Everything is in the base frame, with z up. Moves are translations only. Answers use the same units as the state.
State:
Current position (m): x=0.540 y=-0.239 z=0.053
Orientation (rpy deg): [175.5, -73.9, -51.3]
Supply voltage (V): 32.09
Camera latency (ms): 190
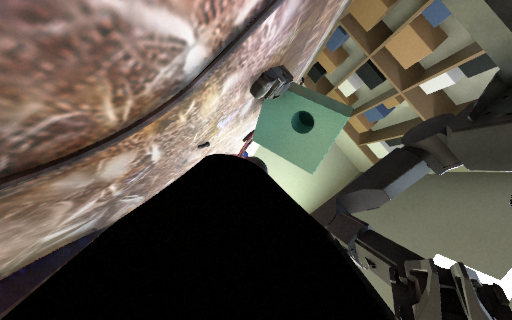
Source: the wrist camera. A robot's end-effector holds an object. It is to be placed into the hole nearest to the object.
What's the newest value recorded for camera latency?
190 ms
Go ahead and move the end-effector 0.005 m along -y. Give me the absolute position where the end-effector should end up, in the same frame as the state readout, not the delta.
x=0.540 y=-0.244 z=0.053
